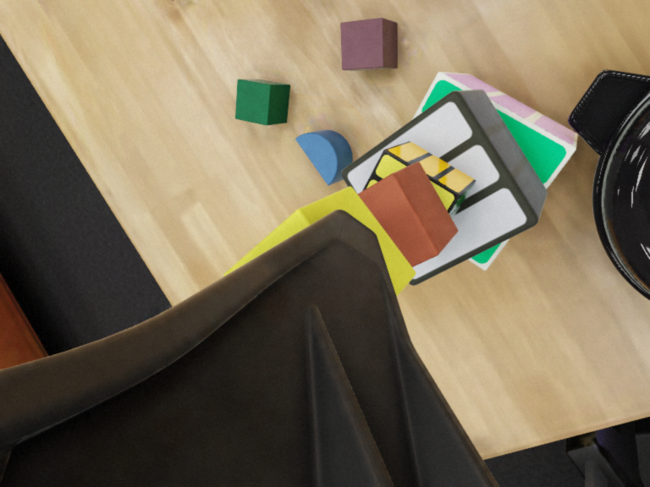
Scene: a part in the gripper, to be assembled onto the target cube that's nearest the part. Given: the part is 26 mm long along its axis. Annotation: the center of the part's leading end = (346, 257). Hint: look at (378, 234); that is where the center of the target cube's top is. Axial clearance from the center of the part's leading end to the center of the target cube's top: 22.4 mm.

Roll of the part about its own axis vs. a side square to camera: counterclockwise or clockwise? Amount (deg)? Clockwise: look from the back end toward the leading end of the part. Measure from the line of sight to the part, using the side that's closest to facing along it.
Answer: 0°

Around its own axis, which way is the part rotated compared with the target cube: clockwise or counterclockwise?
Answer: Counterclockwise

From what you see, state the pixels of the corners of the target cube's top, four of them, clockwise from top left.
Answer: (321, 215), (392, 172), (440, 255), (364, 290)

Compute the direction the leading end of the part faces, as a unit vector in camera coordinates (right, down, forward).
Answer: [0.44, -0.28, 0.85]

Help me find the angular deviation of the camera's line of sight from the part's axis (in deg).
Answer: 30°

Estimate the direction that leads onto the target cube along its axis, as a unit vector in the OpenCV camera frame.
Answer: [0.45, -0.28, 0.85]

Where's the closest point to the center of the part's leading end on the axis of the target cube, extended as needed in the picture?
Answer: (345, 258)

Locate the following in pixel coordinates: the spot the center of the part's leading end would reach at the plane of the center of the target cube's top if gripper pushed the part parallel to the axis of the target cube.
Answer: (378, 233)
